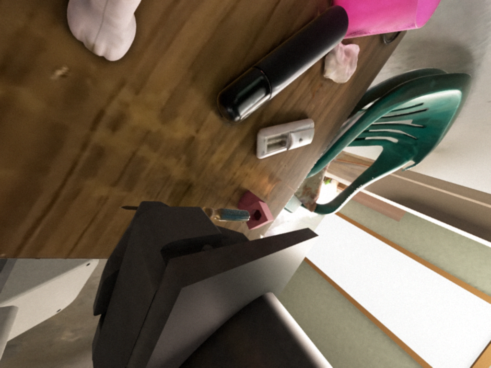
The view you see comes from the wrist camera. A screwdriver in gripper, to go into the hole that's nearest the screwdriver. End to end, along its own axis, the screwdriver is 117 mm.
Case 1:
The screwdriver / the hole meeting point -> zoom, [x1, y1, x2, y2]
[190, 150, 290, 250]
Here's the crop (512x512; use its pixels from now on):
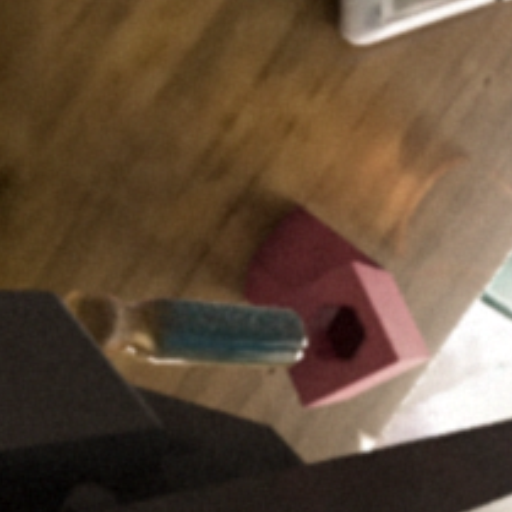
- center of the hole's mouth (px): [335, 332]
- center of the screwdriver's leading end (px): [293, 338]
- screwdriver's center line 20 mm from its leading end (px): [222, 333]
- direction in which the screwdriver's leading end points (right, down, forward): [0.74, 0.18, 0.64]
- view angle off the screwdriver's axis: 48°
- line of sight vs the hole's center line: 18°
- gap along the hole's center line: 24.1 mm
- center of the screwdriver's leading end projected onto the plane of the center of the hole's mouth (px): [327, 338]
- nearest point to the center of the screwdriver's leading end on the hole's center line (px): [302, 332]
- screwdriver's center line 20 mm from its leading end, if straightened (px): [258, 338]
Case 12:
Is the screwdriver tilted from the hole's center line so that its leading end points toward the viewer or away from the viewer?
toward
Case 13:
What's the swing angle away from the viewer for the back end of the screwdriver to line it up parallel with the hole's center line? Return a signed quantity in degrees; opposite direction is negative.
-27
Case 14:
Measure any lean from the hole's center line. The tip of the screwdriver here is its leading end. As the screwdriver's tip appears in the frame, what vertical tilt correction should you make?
Tip tilted up
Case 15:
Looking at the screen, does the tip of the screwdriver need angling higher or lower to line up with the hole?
Higher
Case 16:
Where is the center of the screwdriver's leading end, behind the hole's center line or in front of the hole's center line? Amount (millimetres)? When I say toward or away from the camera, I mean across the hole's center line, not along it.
2.1 mm behind
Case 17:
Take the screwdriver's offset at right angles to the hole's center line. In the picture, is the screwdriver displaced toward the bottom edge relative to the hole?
Yes
